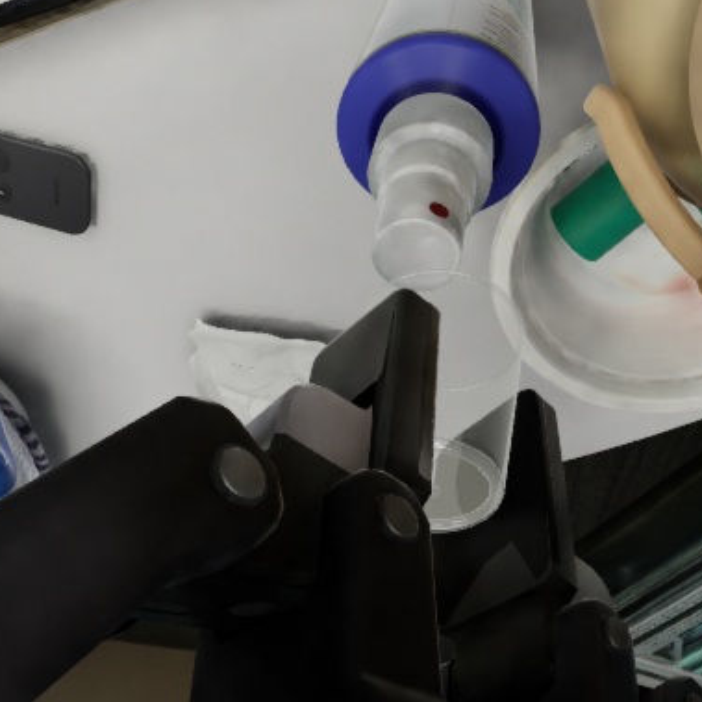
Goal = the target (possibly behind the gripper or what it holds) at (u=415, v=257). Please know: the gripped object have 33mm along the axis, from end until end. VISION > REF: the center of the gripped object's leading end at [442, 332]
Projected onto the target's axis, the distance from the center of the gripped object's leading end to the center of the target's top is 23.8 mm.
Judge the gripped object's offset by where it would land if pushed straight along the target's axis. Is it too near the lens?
Yes
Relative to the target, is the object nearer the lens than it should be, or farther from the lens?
Nearer
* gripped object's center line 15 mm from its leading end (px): [436, 397]
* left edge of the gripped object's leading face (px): [361, 322]
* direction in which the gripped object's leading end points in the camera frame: [0.02, -0.59, 0.80]
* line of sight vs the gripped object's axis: 42°
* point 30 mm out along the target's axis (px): [399, 363]
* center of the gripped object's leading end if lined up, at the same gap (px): [403, 339]
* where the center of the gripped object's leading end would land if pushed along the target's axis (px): [450, 251]
